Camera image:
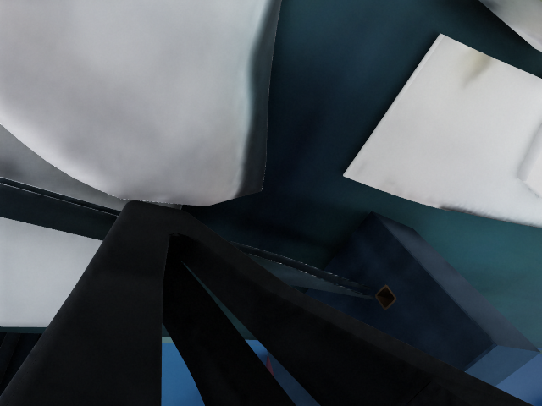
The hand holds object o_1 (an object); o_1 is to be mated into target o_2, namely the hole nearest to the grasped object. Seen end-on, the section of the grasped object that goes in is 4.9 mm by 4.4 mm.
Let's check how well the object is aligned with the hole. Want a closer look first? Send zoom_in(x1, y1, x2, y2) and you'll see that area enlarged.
zoom_in(270, 220, 410, 360)
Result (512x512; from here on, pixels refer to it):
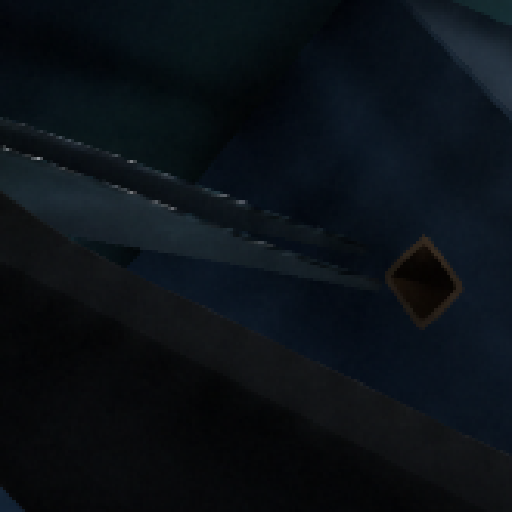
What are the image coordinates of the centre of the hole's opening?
[422, 281]
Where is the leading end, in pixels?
[370, 267]
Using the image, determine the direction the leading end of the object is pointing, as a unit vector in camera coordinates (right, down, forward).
[0.82, 0.31, 0.48]
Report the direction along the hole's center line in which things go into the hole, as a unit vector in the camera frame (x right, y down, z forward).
[0.82, 0.30, 0.49]
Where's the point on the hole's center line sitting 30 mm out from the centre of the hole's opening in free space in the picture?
[187, 227]
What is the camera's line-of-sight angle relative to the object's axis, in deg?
40
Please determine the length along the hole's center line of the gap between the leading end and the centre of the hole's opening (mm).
2.1
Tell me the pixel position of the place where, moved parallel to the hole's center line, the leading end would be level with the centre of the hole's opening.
[385, 270]
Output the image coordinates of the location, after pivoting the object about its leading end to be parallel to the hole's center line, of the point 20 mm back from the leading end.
[220, 232]
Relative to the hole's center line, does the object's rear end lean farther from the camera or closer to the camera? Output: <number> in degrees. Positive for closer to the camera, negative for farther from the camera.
0
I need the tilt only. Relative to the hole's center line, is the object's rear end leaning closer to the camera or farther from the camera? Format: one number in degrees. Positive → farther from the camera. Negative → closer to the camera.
0
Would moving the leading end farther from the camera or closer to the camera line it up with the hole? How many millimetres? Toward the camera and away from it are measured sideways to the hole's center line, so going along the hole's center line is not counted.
4.5 mm closer
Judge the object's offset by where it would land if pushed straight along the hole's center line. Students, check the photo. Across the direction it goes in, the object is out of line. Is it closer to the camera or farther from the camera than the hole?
Farther
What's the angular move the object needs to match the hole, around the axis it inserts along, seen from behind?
14 degrees counterclockwise
